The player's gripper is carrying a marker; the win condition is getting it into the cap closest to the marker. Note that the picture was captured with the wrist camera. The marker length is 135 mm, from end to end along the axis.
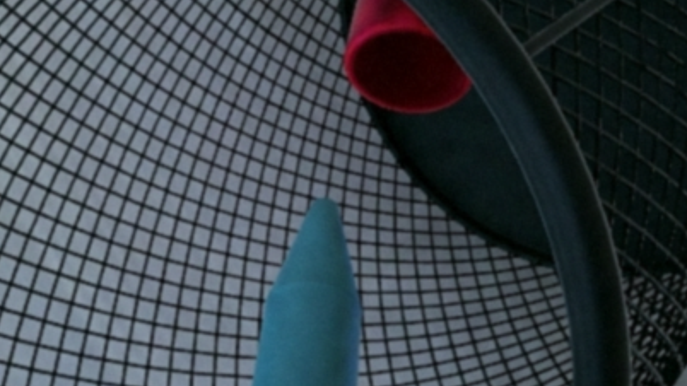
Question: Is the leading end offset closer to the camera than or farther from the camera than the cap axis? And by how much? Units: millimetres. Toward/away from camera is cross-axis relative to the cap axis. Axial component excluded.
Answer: Farther, 3.1 mm
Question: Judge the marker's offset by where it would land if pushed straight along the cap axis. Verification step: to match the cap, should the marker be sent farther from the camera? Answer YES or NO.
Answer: NO
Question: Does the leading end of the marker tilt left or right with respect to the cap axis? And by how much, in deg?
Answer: Left, 3.6 degrees
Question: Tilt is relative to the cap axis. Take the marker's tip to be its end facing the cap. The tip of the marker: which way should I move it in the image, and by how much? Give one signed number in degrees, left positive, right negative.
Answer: -3.6°
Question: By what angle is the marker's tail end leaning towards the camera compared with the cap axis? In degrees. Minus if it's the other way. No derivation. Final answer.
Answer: -1.3
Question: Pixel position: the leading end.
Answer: (325, 203)
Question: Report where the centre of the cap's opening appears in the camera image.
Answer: (408, 70)
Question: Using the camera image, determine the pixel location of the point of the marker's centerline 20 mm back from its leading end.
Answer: (309, 346)
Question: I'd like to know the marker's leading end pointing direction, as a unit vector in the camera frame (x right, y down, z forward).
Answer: [0.13, -0.79, 0.60]
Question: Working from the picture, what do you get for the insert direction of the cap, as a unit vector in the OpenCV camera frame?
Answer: [0.19, -0.76, 0.62]
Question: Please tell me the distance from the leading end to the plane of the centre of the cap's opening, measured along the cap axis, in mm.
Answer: 20.6 mm
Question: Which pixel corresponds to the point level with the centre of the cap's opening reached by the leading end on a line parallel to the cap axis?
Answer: (349, 77)
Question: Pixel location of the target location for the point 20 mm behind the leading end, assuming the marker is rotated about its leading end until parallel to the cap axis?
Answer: (298, 342)
